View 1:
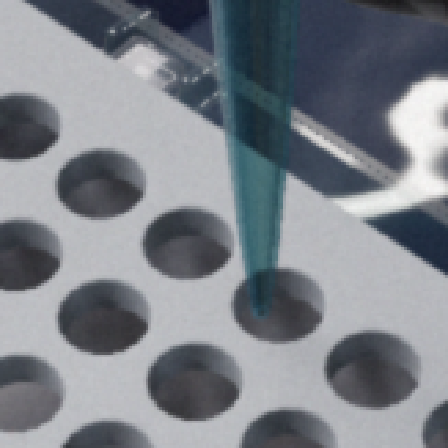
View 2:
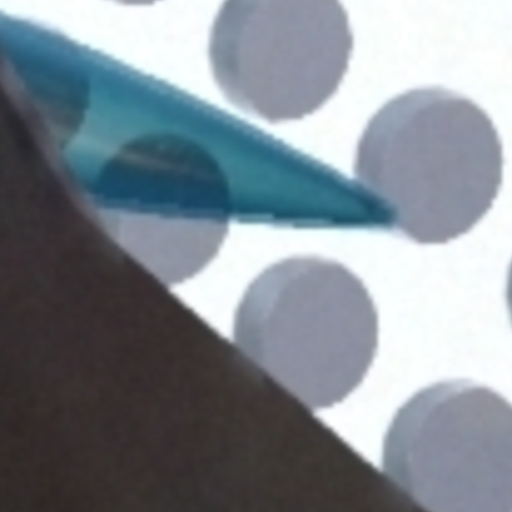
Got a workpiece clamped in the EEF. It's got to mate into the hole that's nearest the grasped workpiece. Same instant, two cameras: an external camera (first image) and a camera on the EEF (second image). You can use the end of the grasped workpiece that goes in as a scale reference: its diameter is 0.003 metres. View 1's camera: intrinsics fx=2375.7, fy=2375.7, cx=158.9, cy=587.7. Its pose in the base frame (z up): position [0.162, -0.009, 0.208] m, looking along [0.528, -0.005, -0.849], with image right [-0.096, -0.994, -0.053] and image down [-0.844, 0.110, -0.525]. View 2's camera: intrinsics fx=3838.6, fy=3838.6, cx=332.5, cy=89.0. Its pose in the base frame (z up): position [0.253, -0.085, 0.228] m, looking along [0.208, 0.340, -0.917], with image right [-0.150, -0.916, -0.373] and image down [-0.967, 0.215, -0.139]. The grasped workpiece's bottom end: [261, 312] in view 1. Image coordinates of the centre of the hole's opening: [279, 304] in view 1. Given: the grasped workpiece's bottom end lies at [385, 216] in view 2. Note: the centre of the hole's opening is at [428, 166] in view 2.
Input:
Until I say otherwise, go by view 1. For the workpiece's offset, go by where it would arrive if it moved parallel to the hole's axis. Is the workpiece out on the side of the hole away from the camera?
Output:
No

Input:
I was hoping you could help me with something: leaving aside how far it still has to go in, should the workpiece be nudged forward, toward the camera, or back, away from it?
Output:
back

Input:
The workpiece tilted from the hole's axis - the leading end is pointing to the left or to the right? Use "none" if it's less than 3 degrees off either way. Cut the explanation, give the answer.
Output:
none
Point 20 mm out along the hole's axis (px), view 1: [277, 143]
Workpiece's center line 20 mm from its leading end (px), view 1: [257, 150]
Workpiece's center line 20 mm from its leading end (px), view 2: [227, 170]
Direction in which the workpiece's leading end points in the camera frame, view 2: [0.37, 0.13, 0.92]
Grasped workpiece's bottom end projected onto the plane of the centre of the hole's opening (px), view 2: [402, 221]
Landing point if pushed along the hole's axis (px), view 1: [261, 329]
